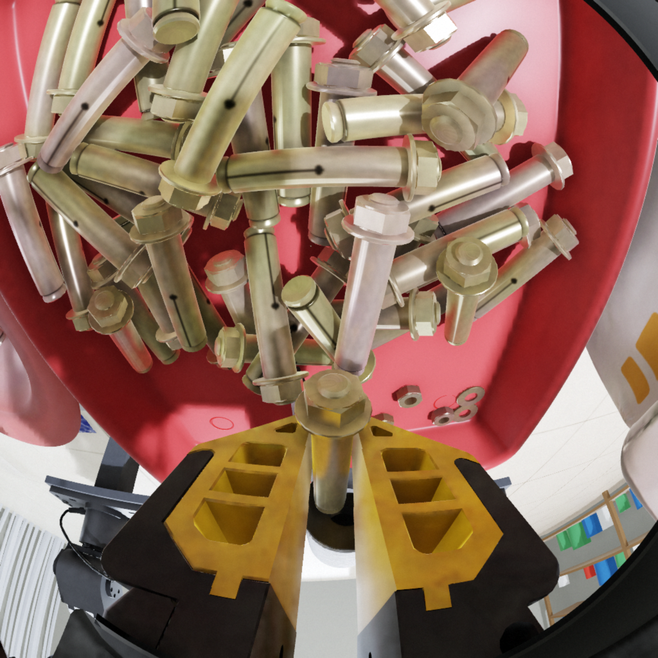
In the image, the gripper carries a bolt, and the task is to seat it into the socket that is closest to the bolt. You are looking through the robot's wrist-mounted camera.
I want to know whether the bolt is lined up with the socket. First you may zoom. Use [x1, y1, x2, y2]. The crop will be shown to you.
[240, 430, 380, 570]
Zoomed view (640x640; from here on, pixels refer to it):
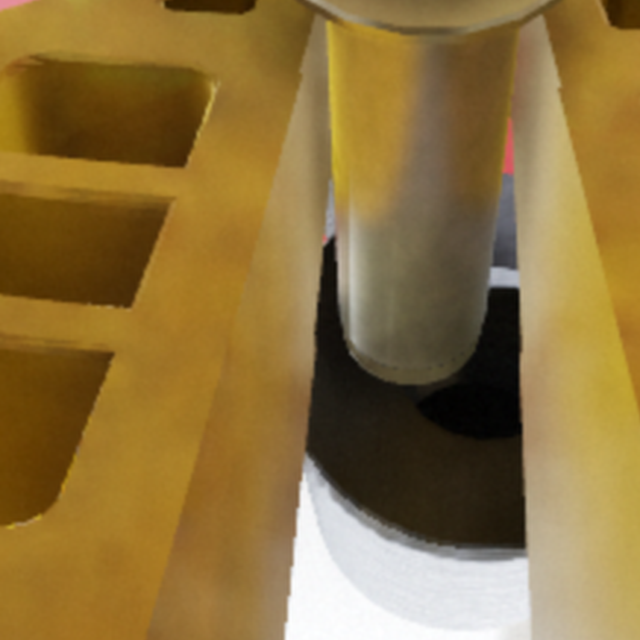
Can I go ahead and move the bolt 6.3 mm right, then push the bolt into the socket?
Not yet. Tilt the bolt's back end 8 deg towards the camera, pivoting on its leading end. Then make that move, and push it straight in.
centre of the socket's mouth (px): (489,351)
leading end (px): (411,328)
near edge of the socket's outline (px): (482,439)
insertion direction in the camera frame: [0.00, 0.76, 0.66]
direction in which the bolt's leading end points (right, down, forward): [-0.01, 0.84, 0.55]
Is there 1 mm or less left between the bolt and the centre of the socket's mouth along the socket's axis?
yes
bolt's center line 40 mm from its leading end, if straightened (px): (414,106)
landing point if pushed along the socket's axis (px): (411,330)
